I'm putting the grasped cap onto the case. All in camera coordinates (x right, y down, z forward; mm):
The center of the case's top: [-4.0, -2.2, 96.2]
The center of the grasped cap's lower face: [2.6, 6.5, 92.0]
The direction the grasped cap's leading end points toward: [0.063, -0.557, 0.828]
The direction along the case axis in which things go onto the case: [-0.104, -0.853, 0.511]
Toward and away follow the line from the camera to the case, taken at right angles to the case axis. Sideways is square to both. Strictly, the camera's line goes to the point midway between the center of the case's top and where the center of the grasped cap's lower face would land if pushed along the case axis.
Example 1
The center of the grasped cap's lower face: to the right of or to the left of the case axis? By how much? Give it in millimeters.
6 mm right

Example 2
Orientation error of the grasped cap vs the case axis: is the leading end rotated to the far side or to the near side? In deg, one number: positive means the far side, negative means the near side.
+26

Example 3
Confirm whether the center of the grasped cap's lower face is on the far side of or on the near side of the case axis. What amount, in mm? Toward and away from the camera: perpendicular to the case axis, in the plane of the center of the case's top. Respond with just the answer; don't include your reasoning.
1 mm to the far side

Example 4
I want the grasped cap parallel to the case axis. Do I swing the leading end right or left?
Left
